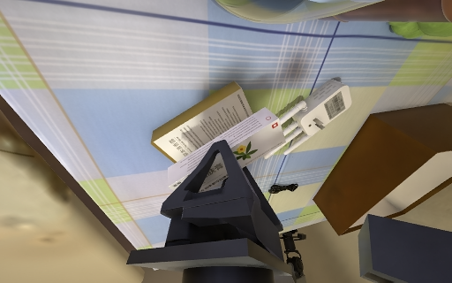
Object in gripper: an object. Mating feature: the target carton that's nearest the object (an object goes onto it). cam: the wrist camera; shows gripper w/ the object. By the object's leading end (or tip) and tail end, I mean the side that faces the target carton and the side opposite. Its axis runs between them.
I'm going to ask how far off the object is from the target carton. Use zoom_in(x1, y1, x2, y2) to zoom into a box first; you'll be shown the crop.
zoom_in(120, 0, 350, 230)
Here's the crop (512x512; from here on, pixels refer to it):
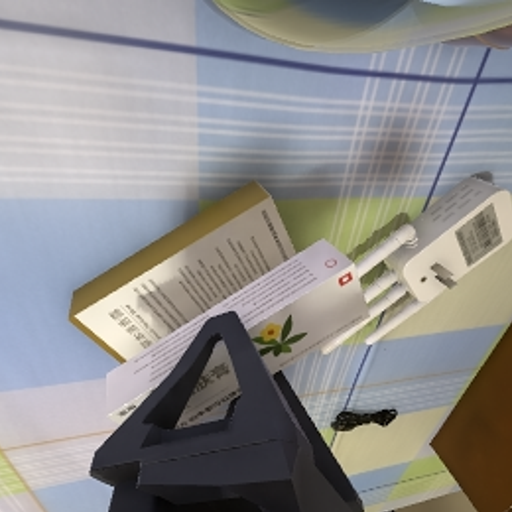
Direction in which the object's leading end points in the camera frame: [-0.30, -0.57, 0.77]

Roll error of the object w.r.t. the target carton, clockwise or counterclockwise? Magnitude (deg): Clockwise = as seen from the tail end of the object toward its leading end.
0 deg

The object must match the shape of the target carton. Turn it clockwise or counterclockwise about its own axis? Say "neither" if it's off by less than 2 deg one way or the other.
neither

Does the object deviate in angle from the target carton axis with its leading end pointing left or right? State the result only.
Left

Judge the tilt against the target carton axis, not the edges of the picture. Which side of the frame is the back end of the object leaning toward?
Right
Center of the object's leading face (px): [228, 329]
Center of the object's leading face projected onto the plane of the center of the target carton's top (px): [209, 279]

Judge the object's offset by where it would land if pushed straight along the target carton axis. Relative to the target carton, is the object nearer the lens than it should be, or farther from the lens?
Nearer
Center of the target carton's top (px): [192, 294]
